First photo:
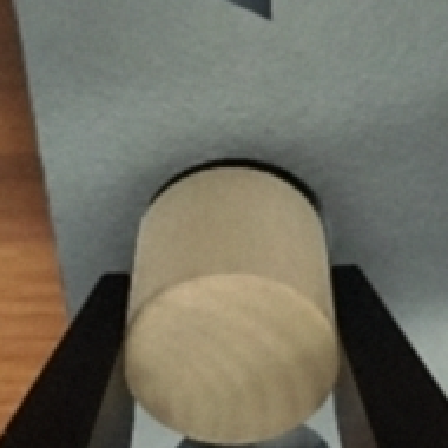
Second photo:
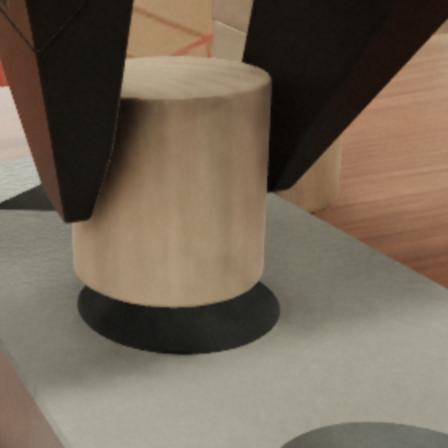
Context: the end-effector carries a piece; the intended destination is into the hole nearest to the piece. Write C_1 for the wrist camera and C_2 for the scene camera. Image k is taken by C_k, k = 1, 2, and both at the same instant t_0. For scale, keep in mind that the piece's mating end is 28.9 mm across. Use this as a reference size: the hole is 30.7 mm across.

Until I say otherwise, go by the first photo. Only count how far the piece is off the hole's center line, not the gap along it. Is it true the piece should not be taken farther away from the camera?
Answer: No
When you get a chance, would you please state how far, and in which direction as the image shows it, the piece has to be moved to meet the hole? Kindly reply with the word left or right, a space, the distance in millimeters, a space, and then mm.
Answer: right 0.6 mm
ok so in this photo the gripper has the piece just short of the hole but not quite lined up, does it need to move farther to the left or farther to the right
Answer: farther to the right
